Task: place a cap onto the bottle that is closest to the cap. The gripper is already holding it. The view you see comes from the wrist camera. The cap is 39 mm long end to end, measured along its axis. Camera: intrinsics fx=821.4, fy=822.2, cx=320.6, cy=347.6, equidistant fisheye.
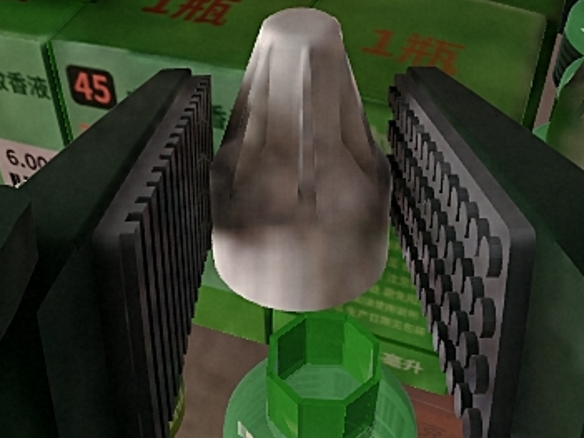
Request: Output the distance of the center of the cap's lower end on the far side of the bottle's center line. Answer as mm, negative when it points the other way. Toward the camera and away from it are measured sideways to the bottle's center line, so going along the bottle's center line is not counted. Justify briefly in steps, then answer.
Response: Lower end at [300, 249], bottle at [324, 357]
Gap along the axis ≈ 25.8 mm
Pushed straight on, it lands at [299, 345]
Its miss has a component of 11.6 px further from the camera
Scale that way ≈ 4.6 px/mm
Offset = 11.6 / 4.6 = 2.5 mm
Final answer: 2.5
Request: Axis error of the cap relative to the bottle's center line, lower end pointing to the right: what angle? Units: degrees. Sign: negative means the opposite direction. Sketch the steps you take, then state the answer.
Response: Lower end at [300, 249]
30 mm back along its center line: [300, 82]
If it were straight, that would be at [302, 96]
The difference has a component of 2.0 px to the left
At about 7.7 px/mm, that's 2.0 / 7.7 = 0.3 mm
Its top leans asin(0.3 / 30) = 1° that way, so its lower end points to the right
Final answer: 1
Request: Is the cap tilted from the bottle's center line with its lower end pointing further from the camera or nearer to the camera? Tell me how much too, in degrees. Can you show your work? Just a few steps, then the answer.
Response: If it were straight, the cap would be seen about 42° from end-on
It's seen about 48° from end-on
Its top leans 48 - 42 = 6° further from the camera, so its lower end points nearer to the camera
Final answer: 6 degrees nearer
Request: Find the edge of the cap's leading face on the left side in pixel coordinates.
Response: [213, 248]
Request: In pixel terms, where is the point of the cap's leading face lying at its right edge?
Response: [387, 252]
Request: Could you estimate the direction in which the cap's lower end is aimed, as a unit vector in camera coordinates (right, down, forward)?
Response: [-0.02, 0.66, 0.75]
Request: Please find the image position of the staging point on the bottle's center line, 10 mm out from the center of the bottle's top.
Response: [325, 324]
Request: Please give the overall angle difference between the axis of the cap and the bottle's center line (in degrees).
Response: 6
